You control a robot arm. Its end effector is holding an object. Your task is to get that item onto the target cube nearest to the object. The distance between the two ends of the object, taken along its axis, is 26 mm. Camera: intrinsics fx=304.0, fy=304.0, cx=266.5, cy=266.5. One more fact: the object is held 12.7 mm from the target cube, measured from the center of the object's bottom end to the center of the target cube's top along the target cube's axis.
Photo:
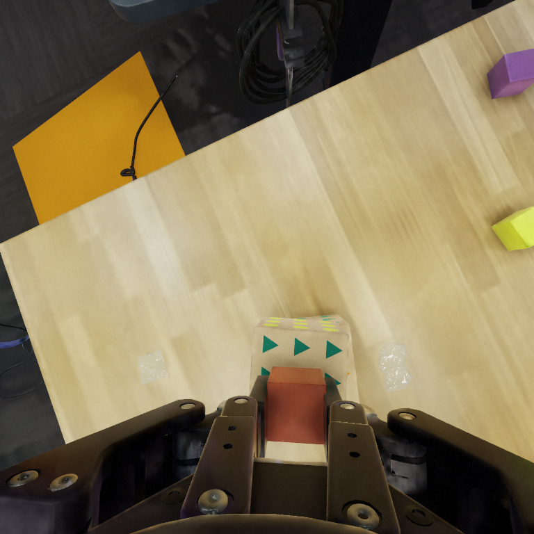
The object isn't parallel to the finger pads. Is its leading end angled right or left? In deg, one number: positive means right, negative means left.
0
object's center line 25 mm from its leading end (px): (296, 412)
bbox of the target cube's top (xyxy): [247, 327, 349, 434]
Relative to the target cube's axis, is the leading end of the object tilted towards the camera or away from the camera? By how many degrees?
0 degrees
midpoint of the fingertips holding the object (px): (295, 395)
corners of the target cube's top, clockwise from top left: (253, 327), (349, 334), (344, 434), (247, 423)
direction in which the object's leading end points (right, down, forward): [0.10, 0.05, 0.99]
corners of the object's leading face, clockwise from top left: (271, 366), (321, 368), (321, 418), (271, 415)
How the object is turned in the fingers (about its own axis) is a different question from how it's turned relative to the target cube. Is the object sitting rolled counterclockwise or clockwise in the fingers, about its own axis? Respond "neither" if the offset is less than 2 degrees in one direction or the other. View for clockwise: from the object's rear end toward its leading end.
neither
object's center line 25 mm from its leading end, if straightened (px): (295, 412)
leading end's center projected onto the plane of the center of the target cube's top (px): (296, 383)
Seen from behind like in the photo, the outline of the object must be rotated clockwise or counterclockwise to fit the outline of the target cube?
clockwise
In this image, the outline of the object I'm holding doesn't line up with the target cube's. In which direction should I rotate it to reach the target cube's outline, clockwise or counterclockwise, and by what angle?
Clockwise, 3°.
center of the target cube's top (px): (297, 379)
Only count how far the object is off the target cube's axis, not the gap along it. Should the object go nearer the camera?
Yes
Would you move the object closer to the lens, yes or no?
Yes
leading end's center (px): (296, 392)
